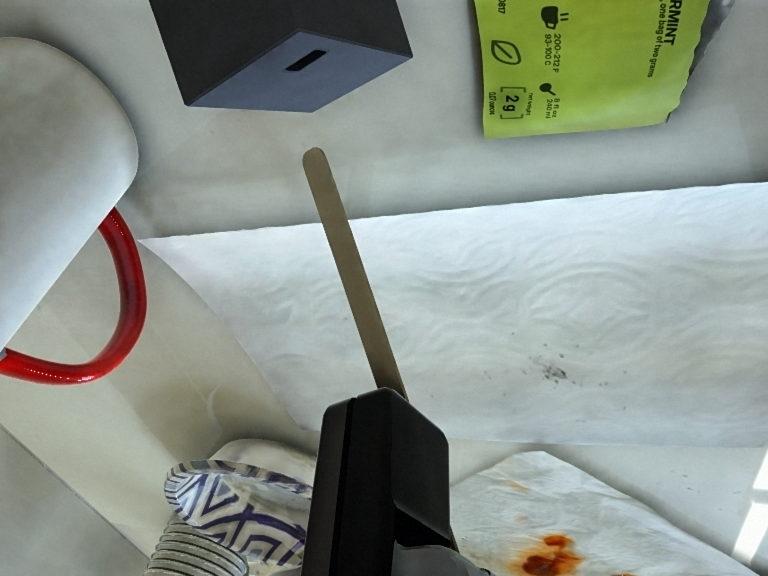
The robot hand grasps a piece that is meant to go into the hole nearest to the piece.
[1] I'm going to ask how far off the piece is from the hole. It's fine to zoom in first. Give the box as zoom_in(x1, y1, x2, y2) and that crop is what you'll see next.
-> zoom_in(60, 0, 410, 350)
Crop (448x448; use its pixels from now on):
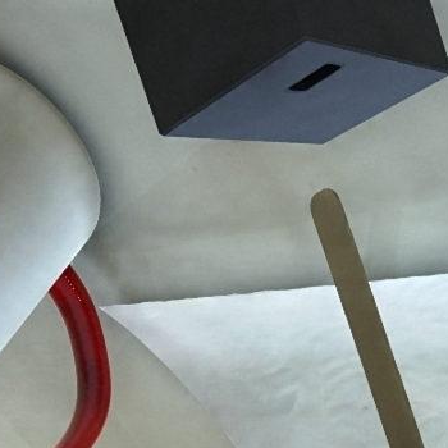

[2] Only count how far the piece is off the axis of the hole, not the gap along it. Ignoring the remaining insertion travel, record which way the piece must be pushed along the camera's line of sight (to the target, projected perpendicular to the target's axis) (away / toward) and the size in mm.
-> Away, 1.8 mm

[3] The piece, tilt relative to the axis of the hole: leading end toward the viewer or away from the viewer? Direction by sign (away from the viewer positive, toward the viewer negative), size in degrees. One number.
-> 11

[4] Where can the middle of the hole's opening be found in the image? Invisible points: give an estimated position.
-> x=315, y=78

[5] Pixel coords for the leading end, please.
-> x=320, y=192

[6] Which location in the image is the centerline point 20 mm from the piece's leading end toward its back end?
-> x=358, y=307

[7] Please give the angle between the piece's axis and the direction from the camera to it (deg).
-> 68

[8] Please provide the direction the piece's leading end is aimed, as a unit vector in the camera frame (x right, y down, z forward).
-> [-0.32, -0.94, 0.12]

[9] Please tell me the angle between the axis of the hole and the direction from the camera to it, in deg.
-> 71

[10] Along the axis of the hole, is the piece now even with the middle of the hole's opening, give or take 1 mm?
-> No

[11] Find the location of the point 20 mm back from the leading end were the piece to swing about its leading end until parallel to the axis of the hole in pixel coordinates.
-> x=359, y=310

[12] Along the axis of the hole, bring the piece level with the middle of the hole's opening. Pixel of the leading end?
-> x=284, y=83
